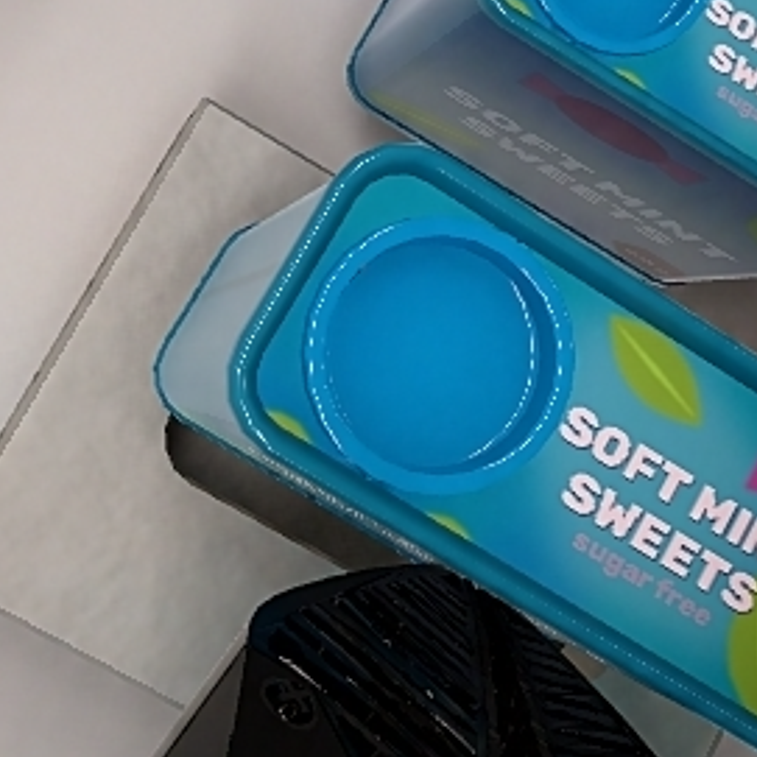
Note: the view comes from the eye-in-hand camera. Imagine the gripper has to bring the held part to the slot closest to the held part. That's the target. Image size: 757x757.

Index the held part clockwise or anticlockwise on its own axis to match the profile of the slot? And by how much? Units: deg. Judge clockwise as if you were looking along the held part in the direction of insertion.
Anticlockwise, 2°

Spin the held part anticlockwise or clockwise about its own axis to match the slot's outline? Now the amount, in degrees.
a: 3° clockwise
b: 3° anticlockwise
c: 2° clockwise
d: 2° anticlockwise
d

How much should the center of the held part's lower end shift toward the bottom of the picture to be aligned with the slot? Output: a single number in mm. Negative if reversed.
9.4

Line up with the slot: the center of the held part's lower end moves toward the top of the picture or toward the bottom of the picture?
Down

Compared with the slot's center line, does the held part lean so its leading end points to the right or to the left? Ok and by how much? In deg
0°

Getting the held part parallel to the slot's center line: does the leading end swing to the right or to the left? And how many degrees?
0°

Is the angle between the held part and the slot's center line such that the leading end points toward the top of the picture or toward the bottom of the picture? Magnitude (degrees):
Down, 1°
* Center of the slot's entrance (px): [429, 480]
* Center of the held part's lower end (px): [410, 431]
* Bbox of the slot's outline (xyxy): [143, 249, 695, 707]
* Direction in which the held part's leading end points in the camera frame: [-0.21, 0.09, 0.97]
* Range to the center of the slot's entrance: 27.7 cm

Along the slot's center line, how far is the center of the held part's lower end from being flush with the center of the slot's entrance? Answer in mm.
Can't tell exactly from nearly end-on: roughly 8 to 37 mm. A side view would settle it.
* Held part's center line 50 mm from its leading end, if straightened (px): [496, 457]
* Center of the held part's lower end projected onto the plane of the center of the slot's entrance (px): [394, 426]
